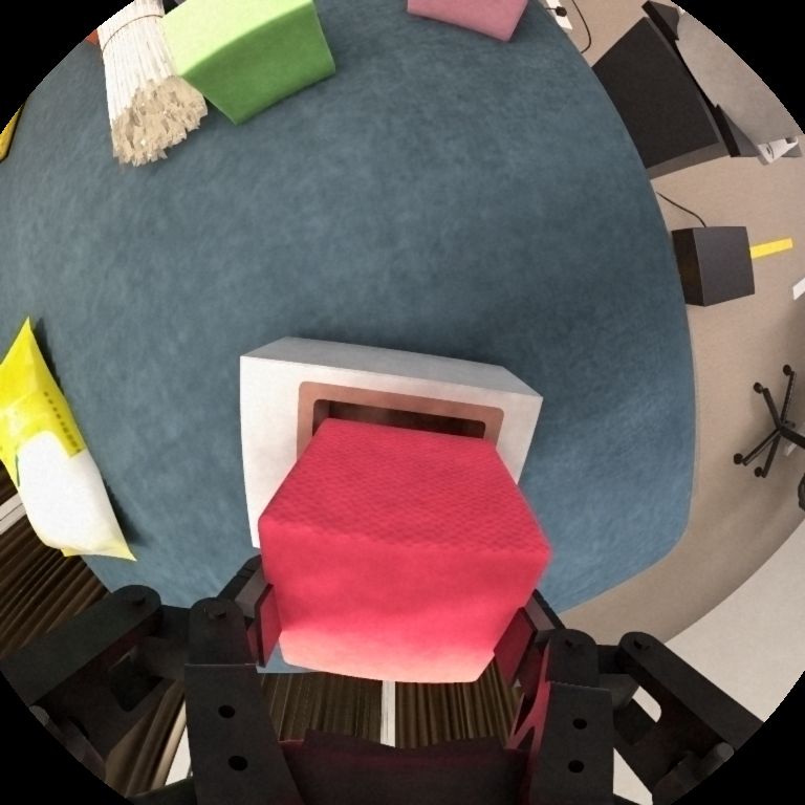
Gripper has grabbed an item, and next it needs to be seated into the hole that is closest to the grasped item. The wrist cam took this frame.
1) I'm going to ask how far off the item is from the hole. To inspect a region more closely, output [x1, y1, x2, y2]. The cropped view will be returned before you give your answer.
[160, 240, 590, 670]
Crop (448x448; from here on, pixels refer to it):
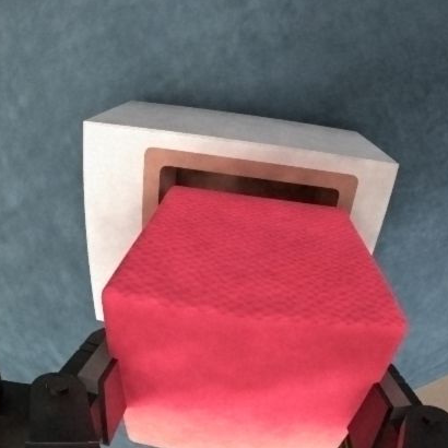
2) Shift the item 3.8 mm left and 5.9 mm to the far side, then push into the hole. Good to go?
No. That move goes the wrong way. Shift the item 3.8 mm left and 5.9 mm to the near side. Then guide it straight in.
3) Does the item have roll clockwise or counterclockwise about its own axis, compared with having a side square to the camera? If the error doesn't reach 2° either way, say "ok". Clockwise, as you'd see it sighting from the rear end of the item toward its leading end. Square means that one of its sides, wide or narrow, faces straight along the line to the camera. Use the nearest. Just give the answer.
Clockwise
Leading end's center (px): (248, 270)
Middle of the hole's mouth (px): (239, 256)
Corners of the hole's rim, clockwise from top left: (159, 164), (341, 189), (303, 324), (156, 306)
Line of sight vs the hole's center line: 32.8°
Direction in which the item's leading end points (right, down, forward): [0.01, -0.30, 0.95]
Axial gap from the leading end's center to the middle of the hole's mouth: 1.7 mm
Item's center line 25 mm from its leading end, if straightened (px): (248, 308)
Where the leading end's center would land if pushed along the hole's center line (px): (248, 268)
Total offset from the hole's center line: 7.0 mm
